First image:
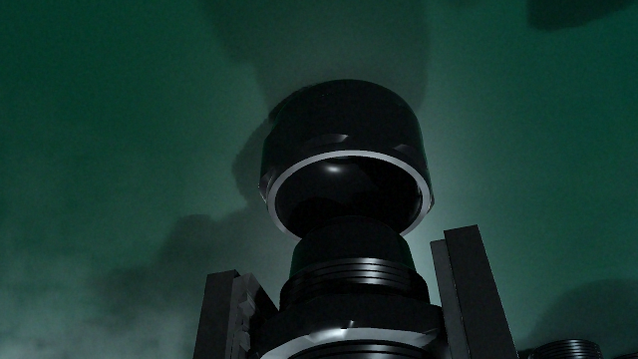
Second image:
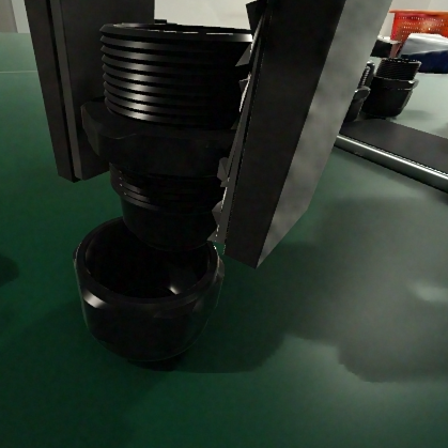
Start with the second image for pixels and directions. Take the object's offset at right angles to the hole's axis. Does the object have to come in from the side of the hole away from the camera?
Yes
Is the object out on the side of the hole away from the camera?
Yes
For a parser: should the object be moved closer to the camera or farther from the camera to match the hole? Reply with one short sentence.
It should be moved closer to the camera.
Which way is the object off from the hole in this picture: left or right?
right
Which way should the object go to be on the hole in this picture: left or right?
left
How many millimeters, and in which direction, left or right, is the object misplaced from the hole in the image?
7 mm, right
